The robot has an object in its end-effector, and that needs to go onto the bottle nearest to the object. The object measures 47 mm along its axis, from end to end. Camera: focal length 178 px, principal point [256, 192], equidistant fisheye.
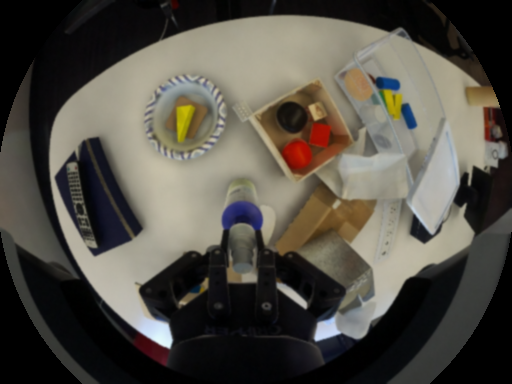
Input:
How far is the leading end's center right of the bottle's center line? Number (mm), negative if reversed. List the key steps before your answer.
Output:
Leading end at [241, 233], bottle at [242, 228]
Gap along the axis ≈ 12.9 mm
Pushed straight on, it lands at [241, 227]
Its miss has a component of 0.3 px left
Scale that way ≈ 0.9 px/mm
Offset = 0.3 / 0.9 = 0.3 mm
Answer: -0.3
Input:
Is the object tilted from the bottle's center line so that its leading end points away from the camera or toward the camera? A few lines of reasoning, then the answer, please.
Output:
If it were straight, the object would be seen about 31° from end-on
It's seen about 40° from end-on
Its back end leans 40 - 31 = 9° away from the camera, so its leading end points toward the camera
Answer: Toward
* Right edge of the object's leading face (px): [255, 233]
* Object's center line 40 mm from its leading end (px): [241, 262]
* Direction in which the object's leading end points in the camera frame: [-0.06, -0.44, 0.89]
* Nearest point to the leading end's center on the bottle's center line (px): [242, 234]
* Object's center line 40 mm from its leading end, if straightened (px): [242, 257]
